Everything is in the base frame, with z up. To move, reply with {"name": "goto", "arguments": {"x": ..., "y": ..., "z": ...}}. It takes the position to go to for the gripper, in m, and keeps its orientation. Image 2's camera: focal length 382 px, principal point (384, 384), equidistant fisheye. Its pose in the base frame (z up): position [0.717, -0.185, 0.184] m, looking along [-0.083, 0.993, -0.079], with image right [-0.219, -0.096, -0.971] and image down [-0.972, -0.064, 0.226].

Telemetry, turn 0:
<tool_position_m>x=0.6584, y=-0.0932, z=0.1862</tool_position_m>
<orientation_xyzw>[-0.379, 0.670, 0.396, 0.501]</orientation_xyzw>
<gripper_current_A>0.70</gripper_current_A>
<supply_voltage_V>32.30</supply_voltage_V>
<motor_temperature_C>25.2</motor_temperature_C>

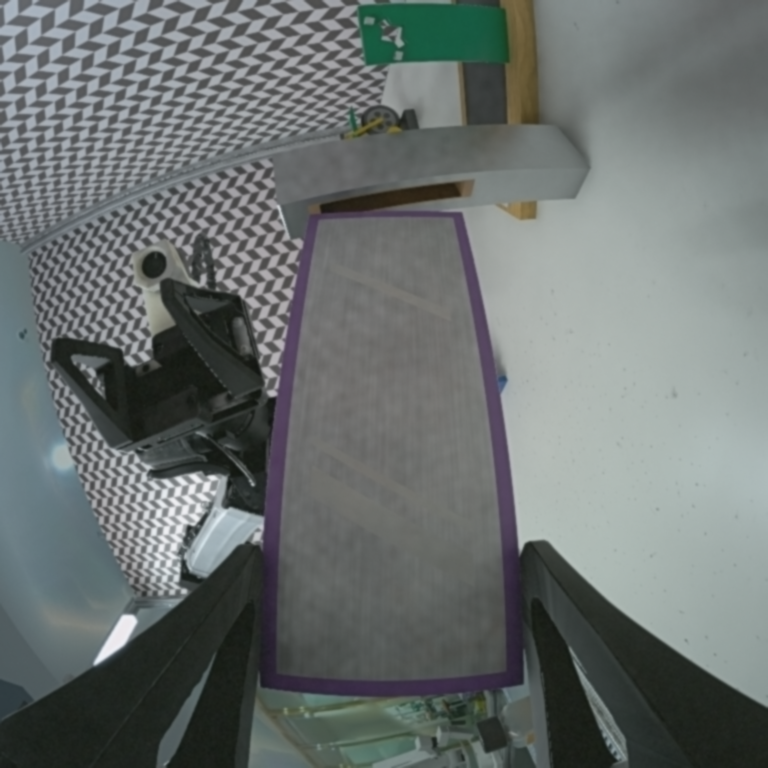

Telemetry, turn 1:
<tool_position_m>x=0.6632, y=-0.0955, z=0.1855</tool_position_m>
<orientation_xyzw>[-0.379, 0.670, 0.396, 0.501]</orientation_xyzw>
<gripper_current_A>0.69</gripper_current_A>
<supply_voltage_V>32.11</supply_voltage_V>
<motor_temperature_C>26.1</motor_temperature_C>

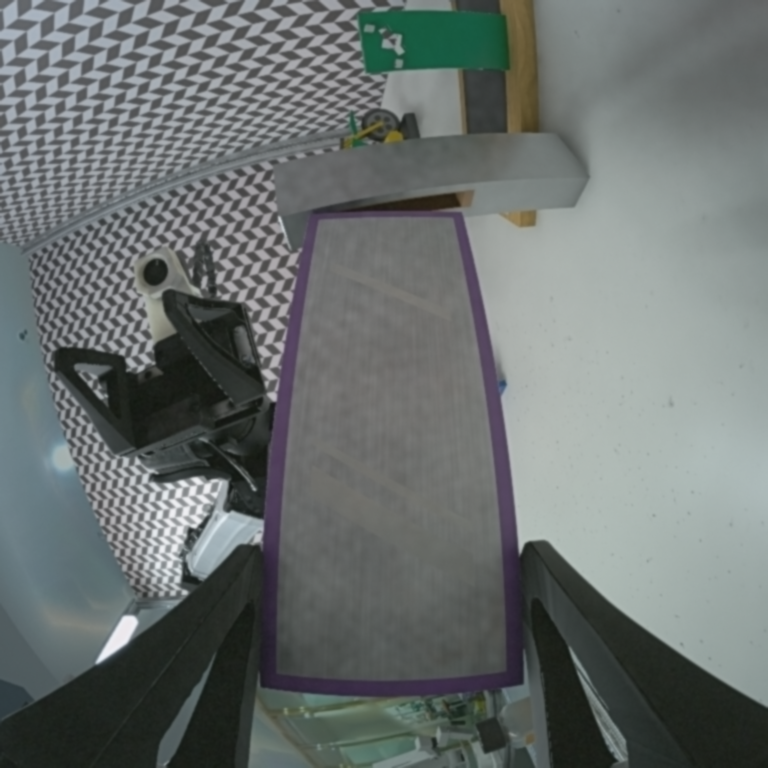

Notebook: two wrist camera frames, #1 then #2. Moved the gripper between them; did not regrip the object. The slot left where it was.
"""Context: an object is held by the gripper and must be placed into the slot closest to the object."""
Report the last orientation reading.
[-0.379, 0.670, 0.396, 0.501]
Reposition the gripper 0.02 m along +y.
{"name": "goto", "arguments": {"x": 0.6632, "y": -0.0755, "z": 0.1855}}
